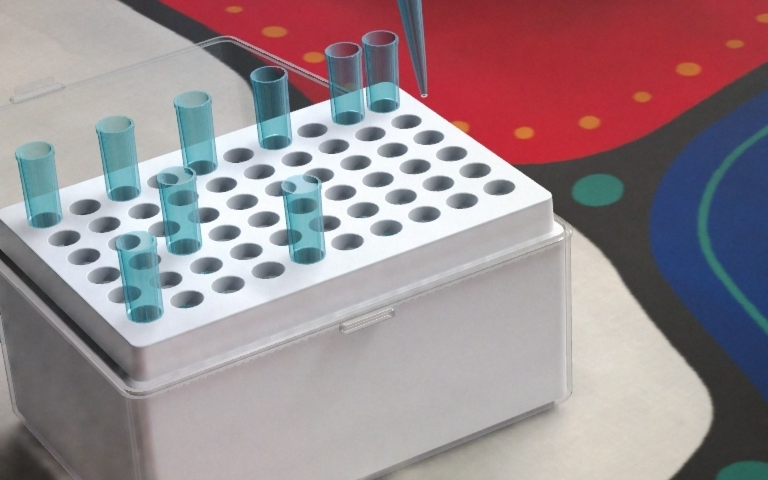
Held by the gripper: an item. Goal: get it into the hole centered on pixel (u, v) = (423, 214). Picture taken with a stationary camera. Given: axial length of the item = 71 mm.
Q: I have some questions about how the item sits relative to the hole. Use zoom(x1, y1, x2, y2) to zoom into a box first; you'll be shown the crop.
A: zoom(250, 0, 570, 320)
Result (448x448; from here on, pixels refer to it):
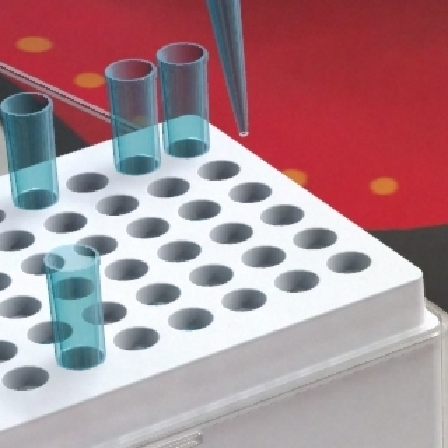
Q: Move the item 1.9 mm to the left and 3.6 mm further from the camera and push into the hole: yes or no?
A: No. That move goes the wrong way. Tilt the item's top 5° to the right and 3° further from the camera, pivoting on its lower end. Move the item 1.9 mm to the left and 3.6 mm nearer to the camera. Then guide it straight in.
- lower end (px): (243, 133)
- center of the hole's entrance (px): (243, 299)
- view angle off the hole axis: 60°
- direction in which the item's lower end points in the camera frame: [0.14, 0.83, 0.55]
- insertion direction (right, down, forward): [0.06, 0.86, 0.50]
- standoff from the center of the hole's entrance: 29.4 mm
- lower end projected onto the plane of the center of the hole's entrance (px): (253, 288)
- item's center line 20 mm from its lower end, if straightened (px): (237, 24)
